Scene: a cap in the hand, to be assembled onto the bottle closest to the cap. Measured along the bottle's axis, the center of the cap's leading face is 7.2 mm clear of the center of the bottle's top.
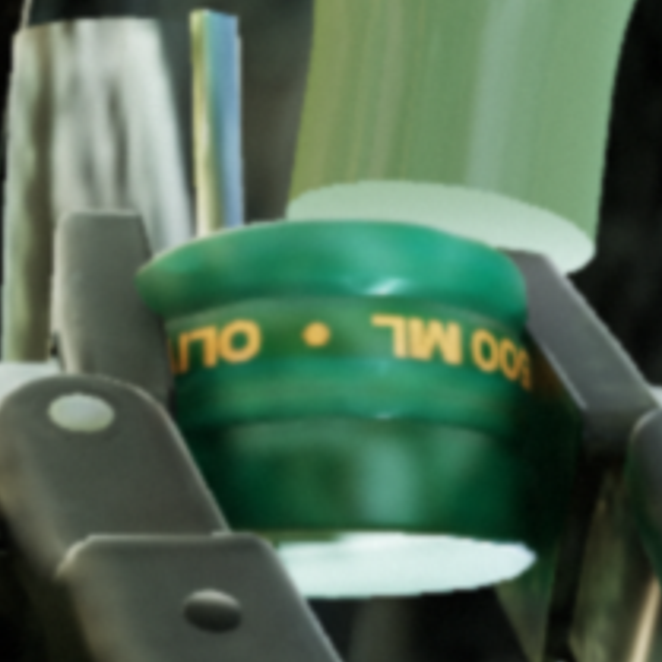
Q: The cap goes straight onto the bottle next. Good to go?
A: No. Swing the cap's back end 10° left, pivoting on its leading end. Move the cap 9 mm right and 7 mm to the far side. Then slide it straight on.

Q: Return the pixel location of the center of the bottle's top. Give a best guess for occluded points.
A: [436, 234]

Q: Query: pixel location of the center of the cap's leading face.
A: [323, 277]

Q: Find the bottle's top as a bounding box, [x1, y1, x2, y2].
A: [285, 181, 592, 282]

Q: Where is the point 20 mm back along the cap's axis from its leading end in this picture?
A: [331, 525]

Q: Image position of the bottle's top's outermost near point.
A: [448, 185]

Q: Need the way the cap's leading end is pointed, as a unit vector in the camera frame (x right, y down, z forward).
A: [0.03, -0.94, 0.35]

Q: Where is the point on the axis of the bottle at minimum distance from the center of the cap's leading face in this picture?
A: [425, 317]

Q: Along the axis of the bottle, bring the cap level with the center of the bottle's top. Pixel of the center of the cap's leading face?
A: [336, 193]
